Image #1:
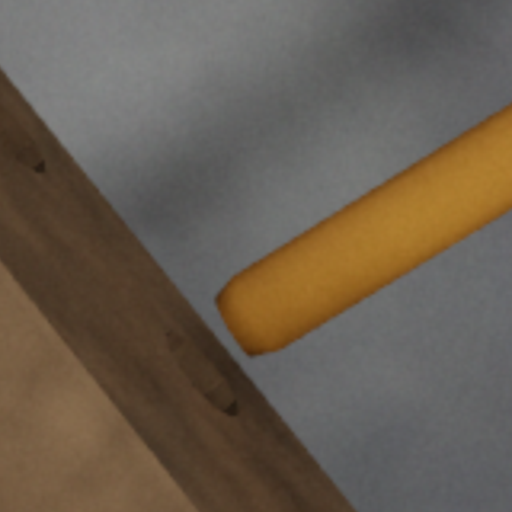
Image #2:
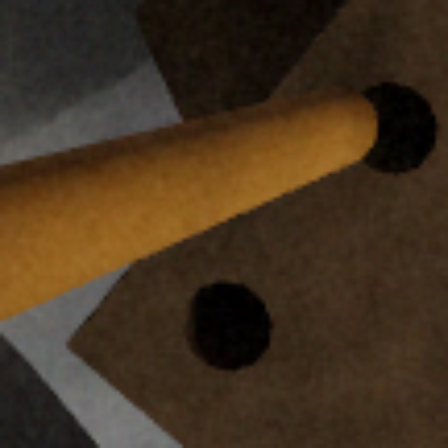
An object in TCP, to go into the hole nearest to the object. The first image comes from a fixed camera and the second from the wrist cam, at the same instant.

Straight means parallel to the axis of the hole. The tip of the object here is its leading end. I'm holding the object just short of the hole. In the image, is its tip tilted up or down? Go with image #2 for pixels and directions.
Down
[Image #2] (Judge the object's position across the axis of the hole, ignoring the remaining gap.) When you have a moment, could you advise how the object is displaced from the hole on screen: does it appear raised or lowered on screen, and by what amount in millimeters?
Raised, 1.0 mm
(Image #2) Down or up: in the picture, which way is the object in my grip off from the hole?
up
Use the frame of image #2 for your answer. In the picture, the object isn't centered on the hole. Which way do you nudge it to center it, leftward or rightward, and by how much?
Rightward, 3.5 mm
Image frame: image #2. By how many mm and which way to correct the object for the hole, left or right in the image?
3.5 mm right
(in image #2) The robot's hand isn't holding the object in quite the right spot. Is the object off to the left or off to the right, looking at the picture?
It's off to the left.
